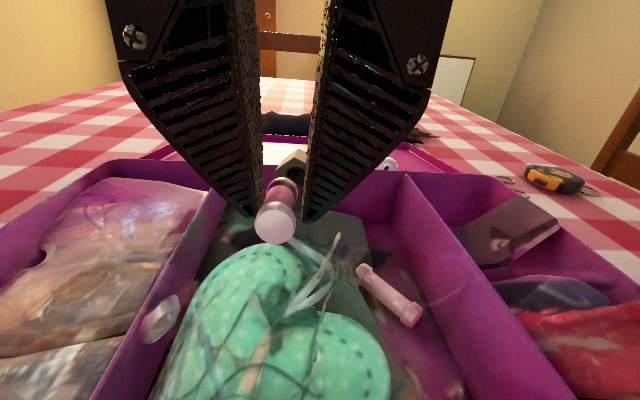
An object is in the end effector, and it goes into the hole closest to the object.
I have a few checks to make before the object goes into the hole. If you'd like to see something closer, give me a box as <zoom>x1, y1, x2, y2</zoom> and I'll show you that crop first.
<zoom>250, 130, 350, 230</zoom>
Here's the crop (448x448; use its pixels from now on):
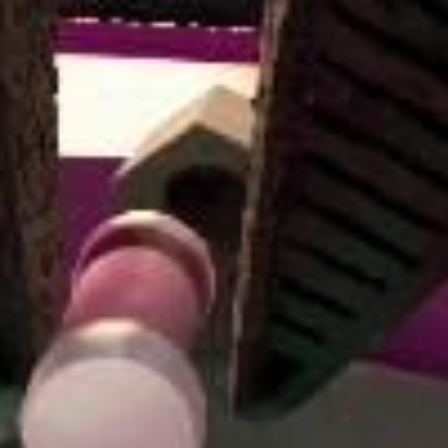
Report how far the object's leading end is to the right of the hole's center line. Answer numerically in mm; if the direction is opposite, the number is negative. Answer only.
-3
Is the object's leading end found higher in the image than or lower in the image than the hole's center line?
higher
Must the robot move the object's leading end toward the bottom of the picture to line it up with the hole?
yes
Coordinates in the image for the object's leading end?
(147, 274)
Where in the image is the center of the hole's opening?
(206, 224)
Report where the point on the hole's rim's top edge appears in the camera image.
(205, 164)
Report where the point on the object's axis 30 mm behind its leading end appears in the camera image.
(98, 391)
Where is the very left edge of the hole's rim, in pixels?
(146, 224)
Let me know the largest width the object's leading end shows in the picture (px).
137 px
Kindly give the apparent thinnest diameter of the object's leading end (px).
128 px
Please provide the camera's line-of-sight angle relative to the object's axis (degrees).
17°
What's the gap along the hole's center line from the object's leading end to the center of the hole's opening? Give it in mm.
Can't tell exactly from nearly end-on: about 20 to 36 mm. A side view would settle it.
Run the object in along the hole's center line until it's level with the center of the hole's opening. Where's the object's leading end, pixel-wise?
(179, 204)
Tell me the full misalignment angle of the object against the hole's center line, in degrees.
1°
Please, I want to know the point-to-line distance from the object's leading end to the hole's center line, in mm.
4 mm
